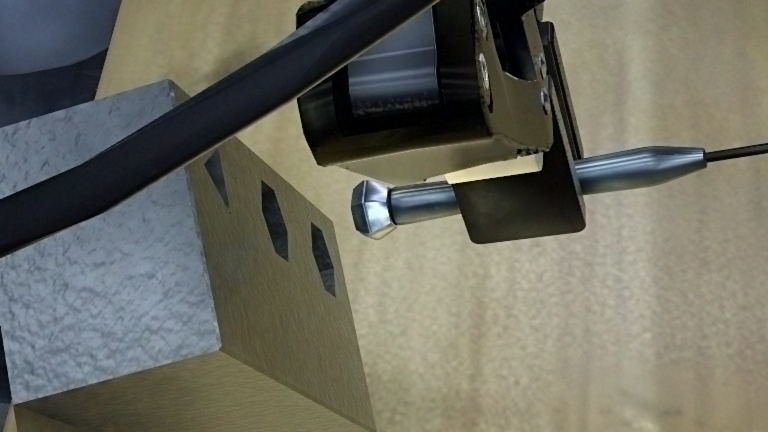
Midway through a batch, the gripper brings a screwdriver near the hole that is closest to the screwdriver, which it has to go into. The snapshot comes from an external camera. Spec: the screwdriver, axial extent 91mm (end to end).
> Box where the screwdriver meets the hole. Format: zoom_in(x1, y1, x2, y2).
zoom_in(210, 80, 500, 370)
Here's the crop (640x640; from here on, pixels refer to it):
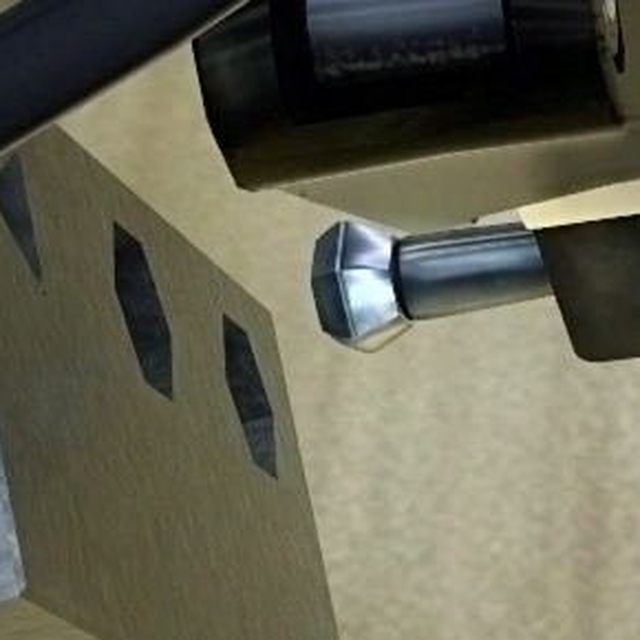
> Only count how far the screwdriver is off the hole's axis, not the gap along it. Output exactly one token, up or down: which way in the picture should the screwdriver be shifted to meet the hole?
up
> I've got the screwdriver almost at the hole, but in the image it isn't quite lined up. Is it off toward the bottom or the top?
bottom
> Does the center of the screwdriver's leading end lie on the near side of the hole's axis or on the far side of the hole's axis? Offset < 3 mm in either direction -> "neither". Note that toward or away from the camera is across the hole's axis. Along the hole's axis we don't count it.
far side
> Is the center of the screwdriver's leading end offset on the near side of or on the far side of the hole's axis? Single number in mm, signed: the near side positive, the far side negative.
-5.0
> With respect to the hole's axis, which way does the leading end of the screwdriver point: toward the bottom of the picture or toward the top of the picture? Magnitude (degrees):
up, 6°
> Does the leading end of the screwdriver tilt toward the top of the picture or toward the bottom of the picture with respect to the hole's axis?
up
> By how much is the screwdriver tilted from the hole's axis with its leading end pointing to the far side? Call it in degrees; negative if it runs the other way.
5
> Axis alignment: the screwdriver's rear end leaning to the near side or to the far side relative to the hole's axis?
near side
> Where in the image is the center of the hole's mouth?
(143, 311)
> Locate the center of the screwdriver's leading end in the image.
(323, 292)
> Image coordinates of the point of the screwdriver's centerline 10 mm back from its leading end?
(432, 275)
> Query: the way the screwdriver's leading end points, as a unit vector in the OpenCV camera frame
[-0.95, 0.15, 0.27]
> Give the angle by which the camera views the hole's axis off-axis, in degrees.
77°
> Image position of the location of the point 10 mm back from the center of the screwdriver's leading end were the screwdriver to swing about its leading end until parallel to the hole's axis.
(432, 262)
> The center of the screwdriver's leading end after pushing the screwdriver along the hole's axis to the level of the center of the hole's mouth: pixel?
(163, 336)
